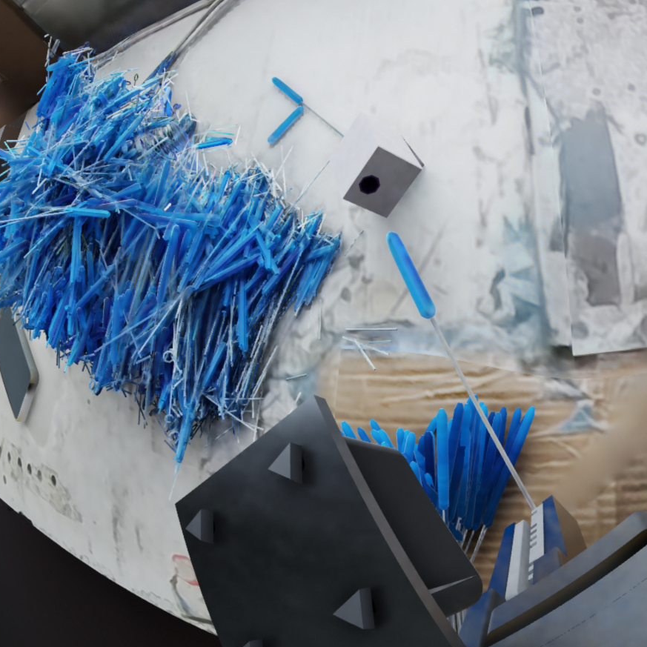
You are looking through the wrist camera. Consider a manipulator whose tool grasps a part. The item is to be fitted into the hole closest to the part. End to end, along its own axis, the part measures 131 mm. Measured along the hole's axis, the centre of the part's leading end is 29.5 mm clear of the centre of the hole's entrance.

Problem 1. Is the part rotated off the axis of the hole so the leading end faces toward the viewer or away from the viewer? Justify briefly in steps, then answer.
Leading end at (390, 233)
50 mm back along its center line: (437, 329)
If it were straight, that would be at (429, 319)
The difference has a component of 14.1 px away from the viewer
At about 1.79 px/mm, that's 14.1 / 1.79 = 7.9 mm
Its rear end leans asin(7.9 / 50) = 9° that way, so its leading end points toward the viewer
Answer: Toward

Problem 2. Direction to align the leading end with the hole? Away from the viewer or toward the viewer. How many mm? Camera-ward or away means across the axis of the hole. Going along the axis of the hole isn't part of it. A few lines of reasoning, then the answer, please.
Leading end at (390, 233), hole at (369, 184)
Gap along the axis ≈ 29.5 mm
Pushed straight in, it lands at (373, 197)
Its miss has a component of 12.9 px away from the viewer
Scale that way ≈ 1.8 px/mm
Offset = 12.9 / 1.8 = 7.2 mm
Answer: Toward, 7.2 mm

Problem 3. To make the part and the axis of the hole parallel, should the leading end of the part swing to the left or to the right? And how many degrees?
Right, 1 degree
